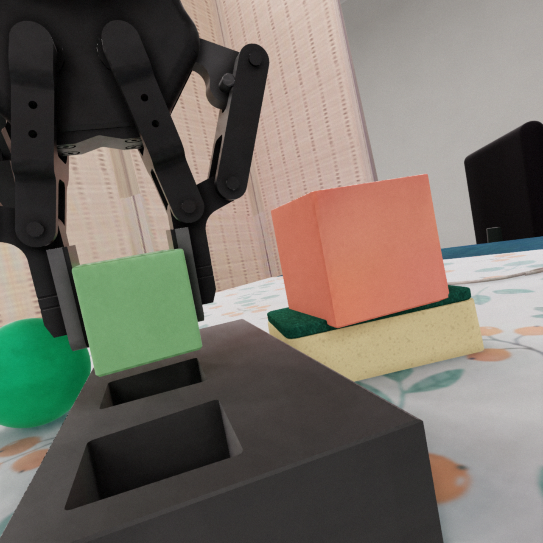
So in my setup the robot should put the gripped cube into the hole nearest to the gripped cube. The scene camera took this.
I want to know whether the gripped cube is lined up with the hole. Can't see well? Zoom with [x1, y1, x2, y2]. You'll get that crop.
[100, 200, 330, 430]
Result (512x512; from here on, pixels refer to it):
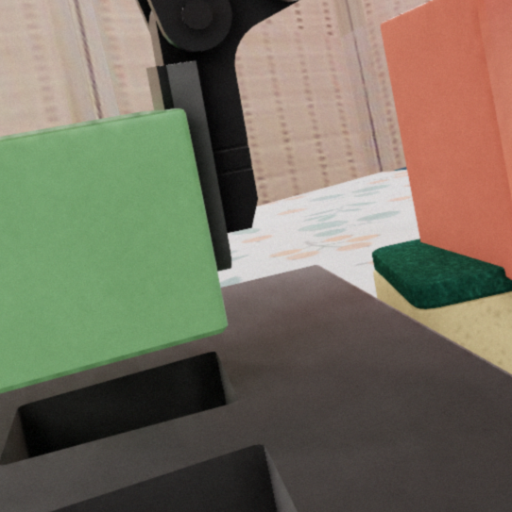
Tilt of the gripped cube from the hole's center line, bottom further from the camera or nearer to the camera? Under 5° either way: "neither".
neither
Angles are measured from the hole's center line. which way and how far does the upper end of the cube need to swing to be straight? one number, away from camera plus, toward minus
+3°
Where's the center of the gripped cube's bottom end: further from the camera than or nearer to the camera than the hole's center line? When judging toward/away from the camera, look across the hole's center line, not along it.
nearer
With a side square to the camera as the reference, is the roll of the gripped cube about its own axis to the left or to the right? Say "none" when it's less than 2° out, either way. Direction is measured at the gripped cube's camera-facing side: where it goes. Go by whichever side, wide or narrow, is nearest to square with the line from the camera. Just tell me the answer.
right
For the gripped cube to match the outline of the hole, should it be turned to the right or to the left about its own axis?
left
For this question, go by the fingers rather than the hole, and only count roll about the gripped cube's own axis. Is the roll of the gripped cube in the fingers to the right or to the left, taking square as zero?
right
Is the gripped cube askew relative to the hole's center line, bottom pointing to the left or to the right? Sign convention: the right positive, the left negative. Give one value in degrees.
0
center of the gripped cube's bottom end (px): (104, 337)
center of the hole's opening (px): (122, 401)
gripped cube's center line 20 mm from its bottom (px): (81, 228)
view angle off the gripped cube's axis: 76°
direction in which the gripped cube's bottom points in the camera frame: [0.17, 0.98, 0.11]
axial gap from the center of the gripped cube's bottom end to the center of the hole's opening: 12.4 mm
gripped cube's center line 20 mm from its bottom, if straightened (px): (80, 228)
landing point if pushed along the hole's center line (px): (118, 404)
